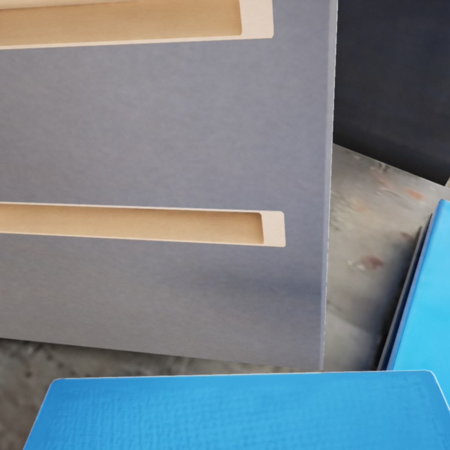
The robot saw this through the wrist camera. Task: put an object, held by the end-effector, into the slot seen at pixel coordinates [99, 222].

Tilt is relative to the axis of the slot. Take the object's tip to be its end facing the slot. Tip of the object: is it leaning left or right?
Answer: Left.
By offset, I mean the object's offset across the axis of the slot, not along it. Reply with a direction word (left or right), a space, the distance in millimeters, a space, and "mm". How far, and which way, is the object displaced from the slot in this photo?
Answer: right 36.2 mm
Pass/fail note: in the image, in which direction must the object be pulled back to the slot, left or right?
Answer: Left
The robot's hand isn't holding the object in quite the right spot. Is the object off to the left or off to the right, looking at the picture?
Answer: It's off to the right.
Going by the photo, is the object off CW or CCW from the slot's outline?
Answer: It's off 3.3° CW.
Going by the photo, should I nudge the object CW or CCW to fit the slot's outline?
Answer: Nudge it 3.3° CCW.
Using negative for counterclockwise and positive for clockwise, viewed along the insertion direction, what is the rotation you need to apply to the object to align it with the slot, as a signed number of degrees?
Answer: -3.3°
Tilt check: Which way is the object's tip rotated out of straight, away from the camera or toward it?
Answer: The tip is rotated 14.6° away from the camera.
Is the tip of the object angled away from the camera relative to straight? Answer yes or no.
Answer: yes
